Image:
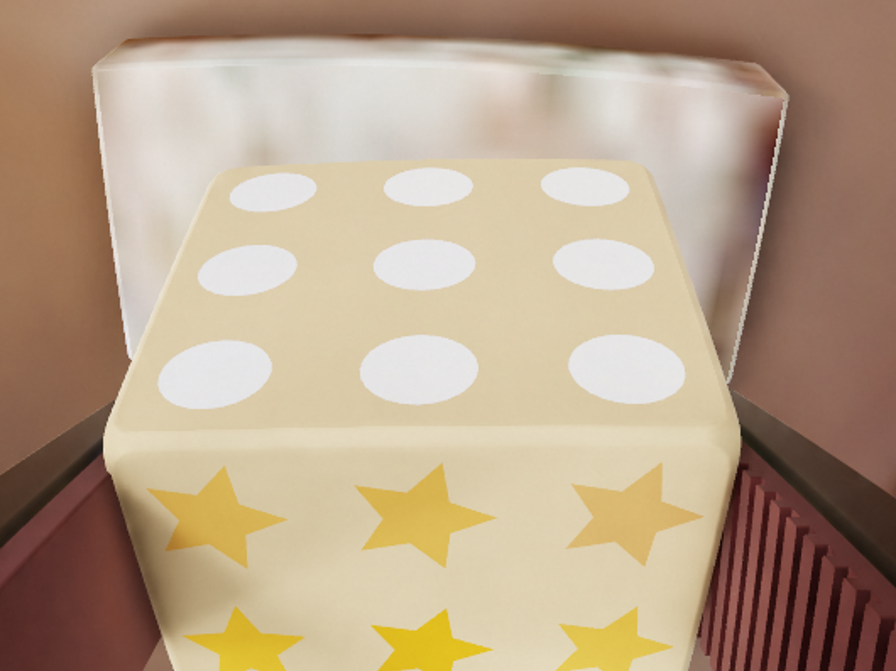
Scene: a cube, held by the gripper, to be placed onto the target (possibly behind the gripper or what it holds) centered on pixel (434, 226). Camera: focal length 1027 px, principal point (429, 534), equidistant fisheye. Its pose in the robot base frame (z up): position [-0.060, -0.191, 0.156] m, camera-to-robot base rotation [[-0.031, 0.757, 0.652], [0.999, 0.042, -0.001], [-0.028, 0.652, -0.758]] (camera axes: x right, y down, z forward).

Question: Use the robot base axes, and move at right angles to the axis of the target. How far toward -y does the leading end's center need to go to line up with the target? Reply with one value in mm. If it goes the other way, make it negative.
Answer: 1.2

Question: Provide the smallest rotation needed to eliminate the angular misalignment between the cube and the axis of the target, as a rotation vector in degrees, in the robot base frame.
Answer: [1, -4, 0]

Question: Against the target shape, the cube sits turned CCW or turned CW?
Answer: CCW

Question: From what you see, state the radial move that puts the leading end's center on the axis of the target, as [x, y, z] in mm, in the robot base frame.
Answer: [-0.4, -1.2, 0.0]

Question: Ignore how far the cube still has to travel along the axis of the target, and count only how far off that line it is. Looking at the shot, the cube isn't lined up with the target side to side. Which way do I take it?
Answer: Left

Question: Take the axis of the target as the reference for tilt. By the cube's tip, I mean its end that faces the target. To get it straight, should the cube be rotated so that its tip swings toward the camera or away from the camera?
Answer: Away from the camera

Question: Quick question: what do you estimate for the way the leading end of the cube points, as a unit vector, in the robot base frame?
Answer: [-0.08, -0.01, -1.00]

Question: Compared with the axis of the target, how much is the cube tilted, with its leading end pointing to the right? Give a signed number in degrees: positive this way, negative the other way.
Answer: -1

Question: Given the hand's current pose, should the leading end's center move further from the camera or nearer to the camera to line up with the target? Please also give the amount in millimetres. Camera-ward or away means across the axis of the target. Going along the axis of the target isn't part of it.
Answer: 0.4 mm nearer

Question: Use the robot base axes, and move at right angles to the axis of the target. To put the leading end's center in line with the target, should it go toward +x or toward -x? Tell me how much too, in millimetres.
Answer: 0.4 mm -x

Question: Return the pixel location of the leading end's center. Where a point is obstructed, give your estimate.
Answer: (436, 335)

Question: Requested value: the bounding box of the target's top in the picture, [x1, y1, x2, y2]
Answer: [88, 64, 792, 388]

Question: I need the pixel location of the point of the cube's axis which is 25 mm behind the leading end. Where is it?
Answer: (432, 449)

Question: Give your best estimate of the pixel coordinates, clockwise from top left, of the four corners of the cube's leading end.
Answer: (212, 164), (650, 156), (615, 480), (267, 483)

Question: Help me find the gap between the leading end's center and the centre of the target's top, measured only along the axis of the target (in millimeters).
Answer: 38.1

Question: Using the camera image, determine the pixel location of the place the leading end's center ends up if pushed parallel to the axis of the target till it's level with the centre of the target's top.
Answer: (440, 228)

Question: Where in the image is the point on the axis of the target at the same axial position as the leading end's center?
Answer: (427, 332)
